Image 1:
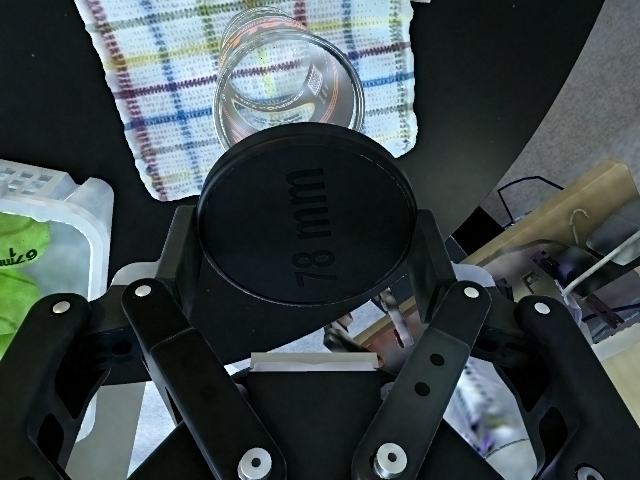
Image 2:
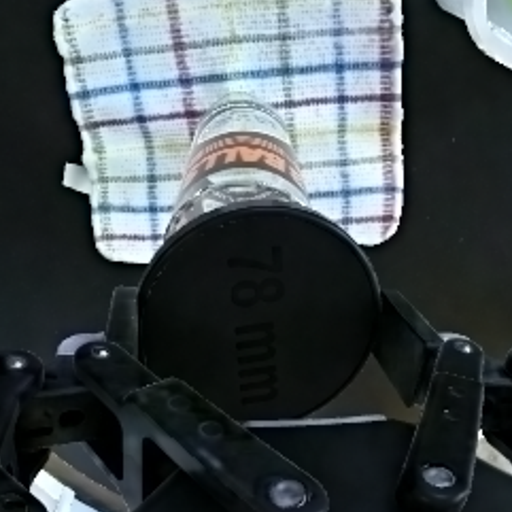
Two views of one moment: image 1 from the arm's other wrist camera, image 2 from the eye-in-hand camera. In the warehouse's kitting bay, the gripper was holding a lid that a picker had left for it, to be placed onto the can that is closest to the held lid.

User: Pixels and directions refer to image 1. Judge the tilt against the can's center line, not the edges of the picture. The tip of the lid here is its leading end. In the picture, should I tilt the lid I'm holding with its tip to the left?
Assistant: Yes

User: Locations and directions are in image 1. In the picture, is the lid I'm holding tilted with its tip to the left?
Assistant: No

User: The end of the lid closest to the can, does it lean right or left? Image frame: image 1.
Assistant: It leans right.

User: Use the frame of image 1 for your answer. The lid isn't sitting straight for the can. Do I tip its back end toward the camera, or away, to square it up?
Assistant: Toward

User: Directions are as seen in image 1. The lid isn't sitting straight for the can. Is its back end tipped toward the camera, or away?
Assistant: Away

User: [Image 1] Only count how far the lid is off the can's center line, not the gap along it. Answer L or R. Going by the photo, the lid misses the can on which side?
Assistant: L

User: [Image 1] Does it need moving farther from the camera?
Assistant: No.

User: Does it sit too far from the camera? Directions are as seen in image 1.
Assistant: Yes.
